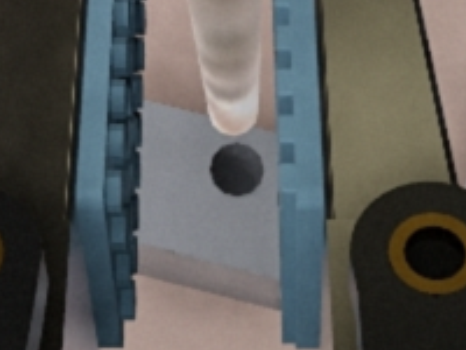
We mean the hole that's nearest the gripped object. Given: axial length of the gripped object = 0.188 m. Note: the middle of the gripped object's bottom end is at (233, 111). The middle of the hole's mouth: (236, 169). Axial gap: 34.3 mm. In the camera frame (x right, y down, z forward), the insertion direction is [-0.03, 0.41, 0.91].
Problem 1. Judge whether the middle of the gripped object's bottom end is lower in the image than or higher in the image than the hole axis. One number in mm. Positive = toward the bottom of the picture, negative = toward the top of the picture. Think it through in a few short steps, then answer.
Leading end at (233, 111), hole at (236, 169)
Gap along the axis ≈ 34.3 mm
Pushed straight in, it lands at (224, 158)
Its miss has a component of 11.1 px toward the top of the picture
Scale that way ≈ 5.19 px/mm
Offset = 11.1 / 5.19 = 2.1 mm
Final answer: -2.1
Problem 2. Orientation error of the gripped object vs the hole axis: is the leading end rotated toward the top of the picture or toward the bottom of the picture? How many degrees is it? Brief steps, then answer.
Leading end at (233, 111)
50 mm back along its center line: (227, 29)
If it were straight, that would be at (251, 21)
The difference has a component of 7.7 px toward the bottom of the picture
At about 6.52 px/mm, that's 7.7 / 6.52 = 1.2 mm
Its upper end leans asin(1.2 / 50) = 1° that way, so its leading end points toward the top of the picture
Final answer: 1 degree up
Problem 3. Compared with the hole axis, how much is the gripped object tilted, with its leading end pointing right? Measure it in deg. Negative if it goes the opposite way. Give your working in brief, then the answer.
Leading end at (233, 111)
50 mm back along its center line: (227, 29)
If it were straight, that would be at (251, 21)
The difference has a component of 24.0 px left
At about 6.79 px/mm, that's 24.0 / 6.79 = 3.5 mm
Its upper end leans asin(3.5 / 50) = 4° that way, so its leading end points right
Final answer: 4
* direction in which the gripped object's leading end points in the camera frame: [0.04, 0.38, 0.92]
